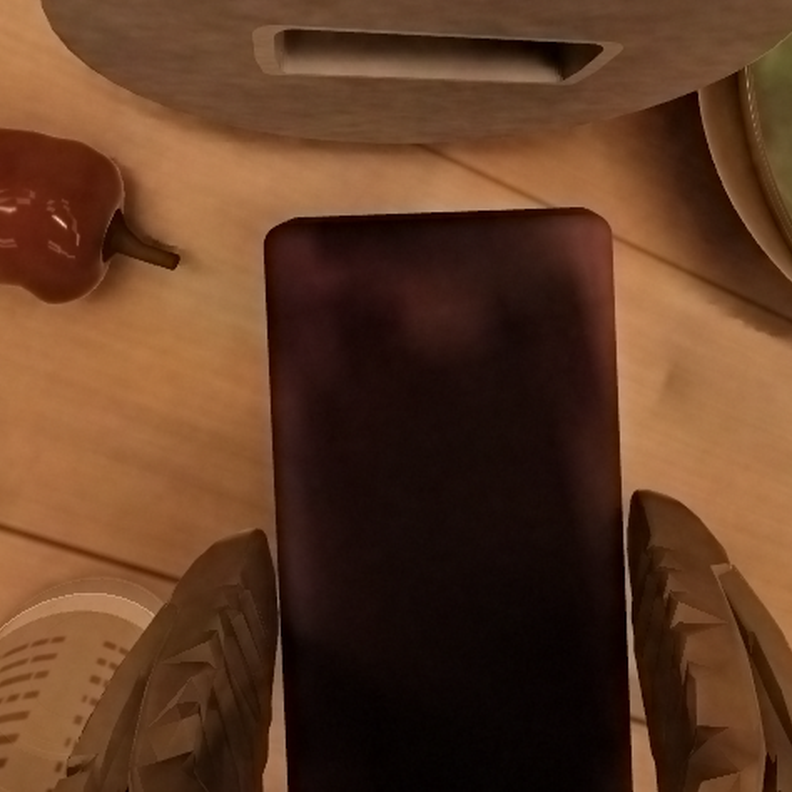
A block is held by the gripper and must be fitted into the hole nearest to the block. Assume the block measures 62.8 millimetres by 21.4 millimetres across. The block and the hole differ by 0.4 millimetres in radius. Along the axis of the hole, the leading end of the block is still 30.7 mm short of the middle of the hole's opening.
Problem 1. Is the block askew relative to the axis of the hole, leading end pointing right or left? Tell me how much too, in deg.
0°
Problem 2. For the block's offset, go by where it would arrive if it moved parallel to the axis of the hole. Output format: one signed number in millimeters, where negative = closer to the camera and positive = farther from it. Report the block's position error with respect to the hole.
1.5
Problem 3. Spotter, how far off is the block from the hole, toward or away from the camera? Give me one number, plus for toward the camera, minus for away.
-1.5 mm
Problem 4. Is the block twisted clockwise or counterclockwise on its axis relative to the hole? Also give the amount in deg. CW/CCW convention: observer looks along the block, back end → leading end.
15° counterclockwise
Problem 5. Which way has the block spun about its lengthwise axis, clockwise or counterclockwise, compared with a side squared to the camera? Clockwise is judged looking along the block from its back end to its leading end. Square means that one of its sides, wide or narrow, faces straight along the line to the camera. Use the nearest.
counterclockwise
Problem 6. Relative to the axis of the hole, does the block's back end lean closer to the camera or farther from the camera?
farther
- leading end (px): (436, 213)
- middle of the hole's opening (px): (438, 59)
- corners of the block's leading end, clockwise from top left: (263, 226), (291, 213), (588, 203), (609, 213)
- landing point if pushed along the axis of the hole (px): (430, 62)
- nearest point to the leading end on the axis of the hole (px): (445, 212)
